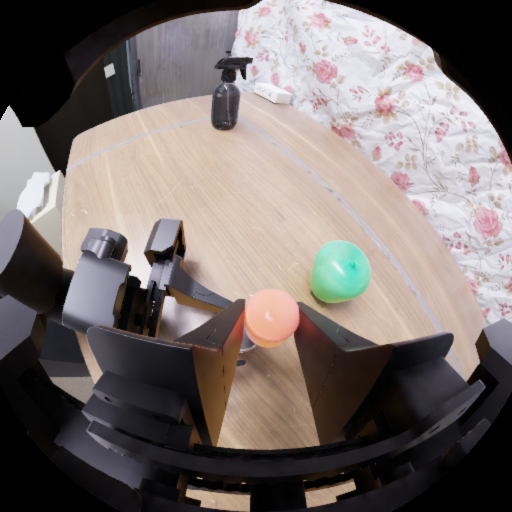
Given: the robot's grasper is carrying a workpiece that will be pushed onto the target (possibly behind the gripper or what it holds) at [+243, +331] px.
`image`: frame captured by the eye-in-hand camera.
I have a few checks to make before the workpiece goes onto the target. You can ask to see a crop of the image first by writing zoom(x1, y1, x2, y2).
zoom(200, 240, 340, 380)
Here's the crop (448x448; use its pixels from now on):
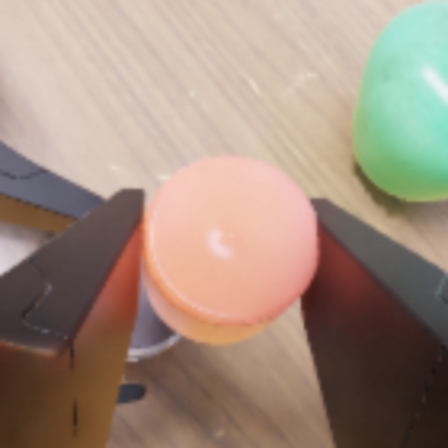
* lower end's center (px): (218, 271)
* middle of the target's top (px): (138, 291)
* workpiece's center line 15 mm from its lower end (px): (226, 252)
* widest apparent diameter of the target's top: 127 px
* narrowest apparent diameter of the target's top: 120 px
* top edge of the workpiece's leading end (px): (216, 201)
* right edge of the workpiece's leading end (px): (291, 269)
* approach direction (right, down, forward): [-0.16, 0.47, 0.87]
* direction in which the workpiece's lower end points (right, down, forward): [-0.03, 0.53, 0.85]
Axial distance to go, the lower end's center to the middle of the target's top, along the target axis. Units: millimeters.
Can't tell exactly when looking along the axis: about 0 to 13 mm. A side view would help.
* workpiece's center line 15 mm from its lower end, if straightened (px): (238, 257)
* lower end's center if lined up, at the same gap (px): (144, 285)
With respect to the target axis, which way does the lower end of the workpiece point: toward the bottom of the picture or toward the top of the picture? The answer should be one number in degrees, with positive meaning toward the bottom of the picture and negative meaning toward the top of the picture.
+3
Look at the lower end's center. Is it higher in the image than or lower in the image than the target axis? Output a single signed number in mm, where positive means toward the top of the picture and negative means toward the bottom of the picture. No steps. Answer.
+2.9
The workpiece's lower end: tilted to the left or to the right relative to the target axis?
right
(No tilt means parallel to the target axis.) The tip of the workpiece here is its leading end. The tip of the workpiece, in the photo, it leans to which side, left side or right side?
right
